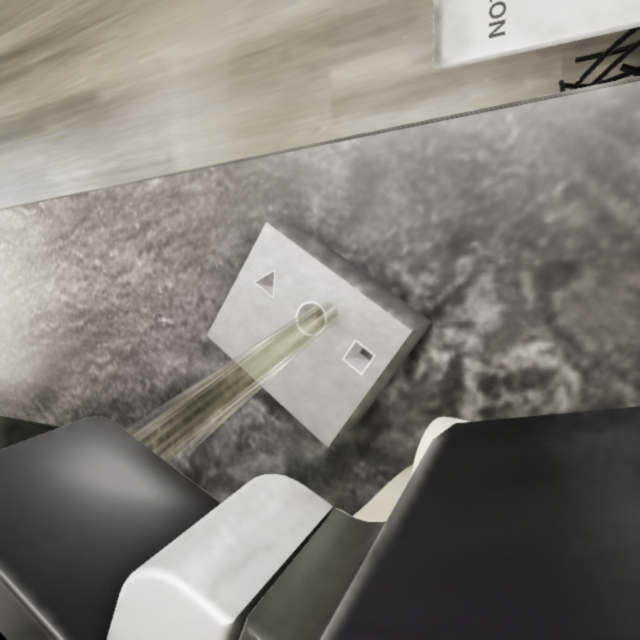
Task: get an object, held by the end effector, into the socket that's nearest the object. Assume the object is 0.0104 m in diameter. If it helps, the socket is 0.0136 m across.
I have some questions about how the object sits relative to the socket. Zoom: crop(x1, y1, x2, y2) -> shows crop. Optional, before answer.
crop(250, 260, 370, 380)
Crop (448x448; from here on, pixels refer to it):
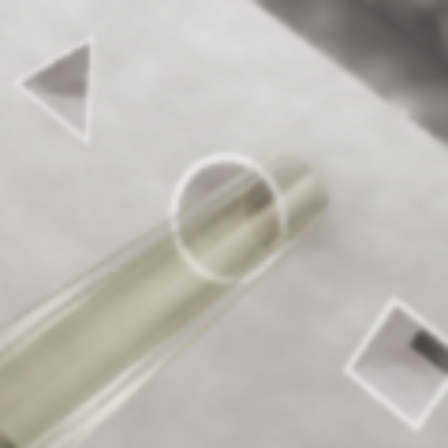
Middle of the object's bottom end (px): [284, 197]
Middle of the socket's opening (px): [227, 219]
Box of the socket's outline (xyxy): [177, 161, 279, 276]
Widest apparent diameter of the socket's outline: 116 px
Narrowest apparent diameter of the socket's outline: 101 px
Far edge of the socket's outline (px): [177, 228]
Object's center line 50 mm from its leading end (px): [128, 317]
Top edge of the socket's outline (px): [216, 161]
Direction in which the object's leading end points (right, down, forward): [0.28, -0.22, 0.93]
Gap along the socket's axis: 1.5 mm
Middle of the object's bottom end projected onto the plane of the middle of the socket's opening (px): [289, 196]
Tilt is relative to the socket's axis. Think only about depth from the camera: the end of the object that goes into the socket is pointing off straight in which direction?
Away from the camera
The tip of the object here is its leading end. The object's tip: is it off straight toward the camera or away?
Away, by 8.8°.
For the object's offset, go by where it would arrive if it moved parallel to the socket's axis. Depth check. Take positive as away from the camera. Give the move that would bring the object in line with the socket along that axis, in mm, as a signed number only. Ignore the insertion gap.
+8.6
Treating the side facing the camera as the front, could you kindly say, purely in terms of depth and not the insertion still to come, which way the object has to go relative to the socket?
Toward the back
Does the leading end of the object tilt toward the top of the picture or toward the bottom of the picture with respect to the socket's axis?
Up
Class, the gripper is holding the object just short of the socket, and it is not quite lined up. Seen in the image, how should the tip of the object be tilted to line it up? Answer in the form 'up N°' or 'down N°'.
down 9.0°
